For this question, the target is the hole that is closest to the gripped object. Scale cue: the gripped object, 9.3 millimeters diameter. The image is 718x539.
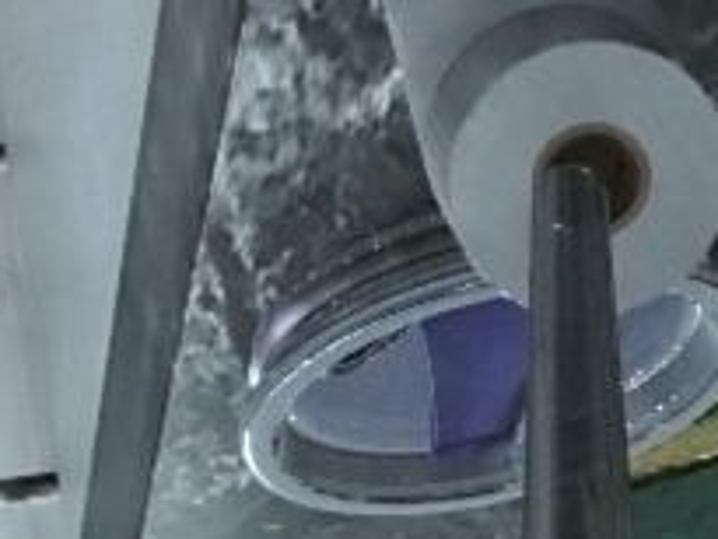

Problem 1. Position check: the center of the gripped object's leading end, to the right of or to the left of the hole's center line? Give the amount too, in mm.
4 mm left

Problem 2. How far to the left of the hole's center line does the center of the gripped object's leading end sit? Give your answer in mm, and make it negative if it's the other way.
4

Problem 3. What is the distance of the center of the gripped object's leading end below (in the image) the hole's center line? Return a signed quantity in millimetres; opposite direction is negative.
0

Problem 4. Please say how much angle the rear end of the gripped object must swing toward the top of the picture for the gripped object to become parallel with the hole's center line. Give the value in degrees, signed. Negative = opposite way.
-2

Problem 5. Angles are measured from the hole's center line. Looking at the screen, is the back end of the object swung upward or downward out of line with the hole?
upward

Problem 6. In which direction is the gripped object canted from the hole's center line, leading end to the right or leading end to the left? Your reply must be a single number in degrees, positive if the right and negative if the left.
11

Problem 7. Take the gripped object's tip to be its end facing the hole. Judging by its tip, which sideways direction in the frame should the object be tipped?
Left
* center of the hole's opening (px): (591, 181)
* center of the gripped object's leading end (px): (569, 200)
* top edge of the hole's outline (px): (592, 132)
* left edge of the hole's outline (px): (542, 183)
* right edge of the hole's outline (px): (640, 179)
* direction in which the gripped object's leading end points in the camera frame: [0.06, -0.18, 0.98]
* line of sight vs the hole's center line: 21 deg
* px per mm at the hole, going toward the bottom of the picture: 7.8
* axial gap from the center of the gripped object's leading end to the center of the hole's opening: 7 mm
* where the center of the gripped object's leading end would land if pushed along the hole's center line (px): (558, 183)
